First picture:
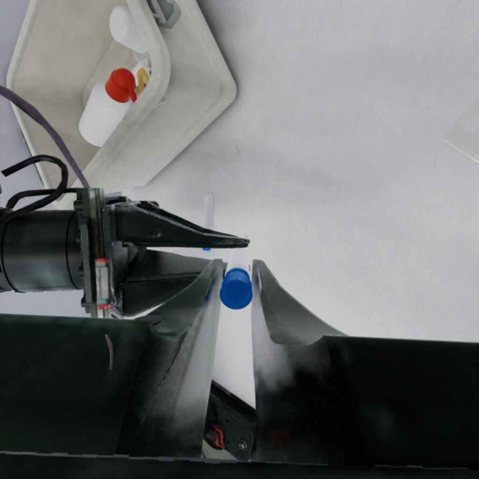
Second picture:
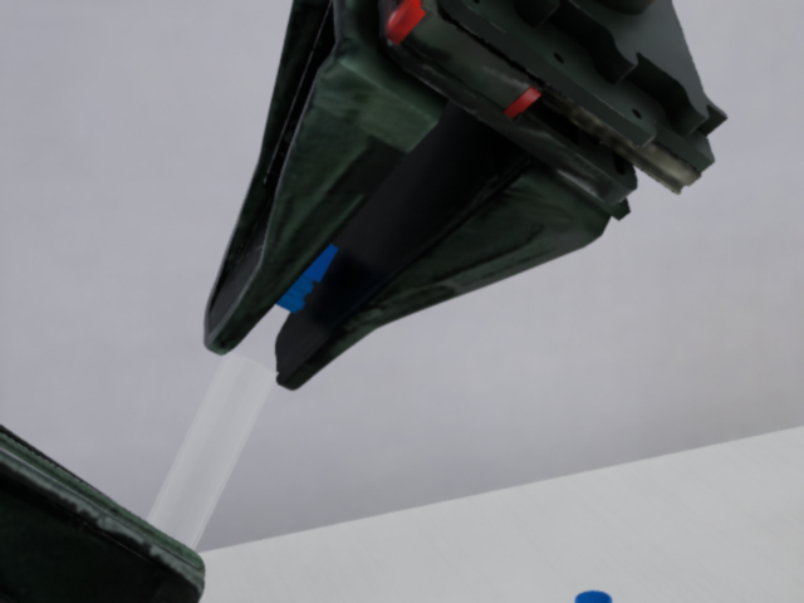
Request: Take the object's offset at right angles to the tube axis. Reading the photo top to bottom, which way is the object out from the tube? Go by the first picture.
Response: Toward the top

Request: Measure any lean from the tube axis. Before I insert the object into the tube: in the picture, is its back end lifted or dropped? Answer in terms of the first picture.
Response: Dropped

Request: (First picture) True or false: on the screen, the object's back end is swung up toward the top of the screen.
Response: False

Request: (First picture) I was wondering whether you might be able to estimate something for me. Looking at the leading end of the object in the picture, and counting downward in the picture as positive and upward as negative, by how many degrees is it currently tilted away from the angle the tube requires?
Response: -7.5°
